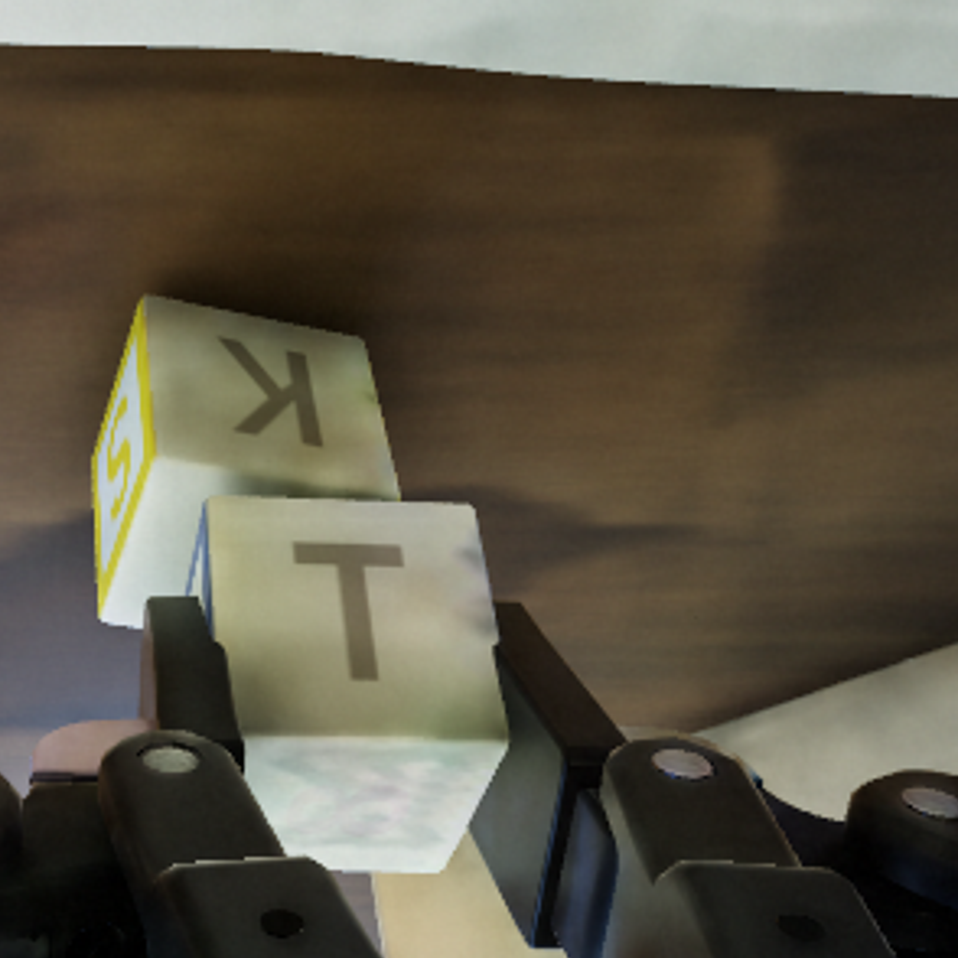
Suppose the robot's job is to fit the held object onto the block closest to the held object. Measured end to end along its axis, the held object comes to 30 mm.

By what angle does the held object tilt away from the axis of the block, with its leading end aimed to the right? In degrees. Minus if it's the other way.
1.2
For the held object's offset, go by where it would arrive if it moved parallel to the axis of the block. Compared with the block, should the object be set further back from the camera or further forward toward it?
Further forward
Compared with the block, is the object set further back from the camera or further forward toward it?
Further back
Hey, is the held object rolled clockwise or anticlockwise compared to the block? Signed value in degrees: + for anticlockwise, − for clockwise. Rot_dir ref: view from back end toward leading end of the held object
8.6
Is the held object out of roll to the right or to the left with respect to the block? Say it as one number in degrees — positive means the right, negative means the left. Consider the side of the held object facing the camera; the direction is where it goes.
-8.6
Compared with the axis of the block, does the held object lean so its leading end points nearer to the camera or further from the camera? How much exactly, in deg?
6.2 degrees nearer
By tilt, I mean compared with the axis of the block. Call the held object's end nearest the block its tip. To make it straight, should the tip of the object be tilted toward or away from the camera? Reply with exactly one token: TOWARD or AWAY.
AWAY
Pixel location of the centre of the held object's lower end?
(314, 577)
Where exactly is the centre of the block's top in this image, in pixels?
(244, 565)
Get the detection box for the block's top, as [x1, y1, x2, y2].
[94, 455, 407, 661]
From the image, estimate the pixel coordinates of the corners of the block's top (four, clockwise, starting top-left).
(154, 455), (407, 496), (321, 661), (94, 629)
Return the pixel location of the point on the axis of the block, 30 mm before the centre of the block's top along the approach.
(266, 774)
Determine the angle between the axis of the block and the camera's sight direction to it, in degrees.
46.9
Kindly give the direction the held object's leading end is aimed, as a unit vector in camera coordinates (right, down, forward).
[-0.01, -0.81, 0.58]
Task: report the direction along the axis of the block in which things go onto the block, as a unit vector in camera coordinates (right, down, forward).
[-0.01, -0.75, 0.67]
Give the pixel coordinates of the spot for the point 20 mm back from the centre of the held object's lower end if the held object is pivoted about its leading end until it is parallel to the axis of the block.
(334, 713)
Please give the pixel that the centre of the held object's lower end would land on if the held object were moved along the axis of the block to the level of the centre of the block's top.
(312, 566)
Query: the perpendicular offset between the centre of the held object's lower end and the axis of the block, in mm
8.1
